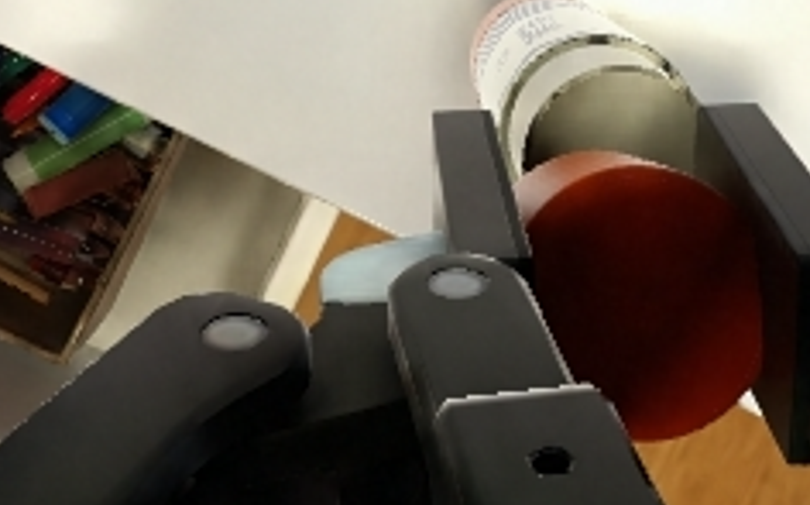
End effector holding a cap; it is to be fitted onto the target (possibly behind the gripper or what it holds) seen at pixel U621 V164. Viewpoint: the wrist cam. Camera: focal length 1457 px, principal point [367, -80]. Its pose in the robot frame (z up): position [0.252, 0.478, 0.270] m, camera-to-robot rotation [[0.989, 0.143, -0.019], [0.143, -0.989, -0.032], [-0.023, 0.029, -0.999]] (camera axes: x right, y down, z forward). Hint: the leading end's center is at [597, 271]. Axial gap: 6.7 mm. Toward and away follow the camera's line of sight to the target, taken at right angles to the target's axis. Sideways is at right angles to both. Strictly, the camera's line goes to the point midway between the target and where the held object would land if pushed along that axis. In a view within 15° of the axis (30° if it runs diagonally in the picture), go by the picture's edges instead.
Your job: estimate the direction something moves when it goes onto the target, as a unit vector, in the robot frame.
[0.00, 0.00, -1.00]
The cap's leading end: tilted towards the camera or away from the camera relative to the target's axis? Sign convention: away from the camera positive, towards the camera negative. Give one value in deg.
5
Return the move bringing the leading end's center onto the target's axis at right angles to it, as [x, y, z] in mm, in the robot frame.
[2.0, 11.3, 0.0]
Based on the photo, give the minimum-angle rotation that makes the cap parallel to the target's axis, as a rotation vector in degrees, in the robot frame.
[8, -2, 0]
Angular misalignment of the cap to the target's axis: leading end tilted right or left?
left
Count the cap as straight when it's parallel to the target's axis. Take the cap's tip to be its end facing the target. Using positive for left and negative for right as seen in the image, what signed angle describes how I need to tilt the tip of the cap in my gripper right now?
-6°
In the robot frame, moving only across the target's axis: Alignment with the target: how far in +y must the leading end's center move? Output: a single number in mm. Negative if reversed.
11.3
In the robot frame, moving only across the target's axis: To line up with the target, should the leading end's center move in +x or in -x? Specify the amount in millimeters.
2.0 mm +x
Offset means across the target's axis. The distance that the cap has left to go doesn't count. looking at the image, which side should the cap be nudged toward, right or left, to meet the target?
right
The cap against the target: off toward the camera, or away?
away
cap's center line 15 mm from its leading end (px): [624, 290]
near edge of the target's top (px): [569, 79]
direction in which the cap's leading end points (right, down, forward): [-0.02, 0.11, 0.99]
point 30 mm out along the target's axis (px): [668, 224]
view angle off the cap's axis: 13°
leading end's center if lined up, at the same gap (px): [630, 175]
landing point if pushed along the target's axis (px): [590, 255]
